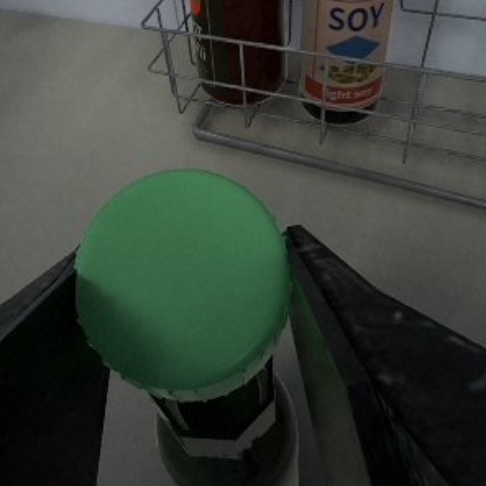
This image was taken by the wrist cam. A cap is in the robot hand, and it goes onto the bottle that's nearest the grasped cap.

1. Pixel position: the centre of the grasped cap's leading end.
[190, 292]

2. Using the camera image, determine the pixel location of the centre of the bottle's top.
[211, 368]

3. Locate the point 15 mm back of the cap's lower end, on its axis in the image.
[180, 269]

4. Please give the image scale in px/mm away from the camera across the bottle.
4.4

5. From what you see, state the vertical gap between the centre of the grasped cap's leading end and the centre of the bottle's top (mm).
37 mm

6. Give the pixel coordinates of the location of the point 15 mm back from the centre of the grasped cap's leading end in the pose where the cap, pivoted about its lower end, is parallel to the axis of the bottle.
[178, 249]

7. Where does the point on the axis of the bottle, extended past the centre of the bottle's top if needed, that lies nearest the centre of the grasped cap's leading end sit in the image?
[192, 292]

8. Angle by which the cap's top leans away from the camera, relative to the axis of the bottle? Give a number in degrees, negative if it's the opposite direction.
-13
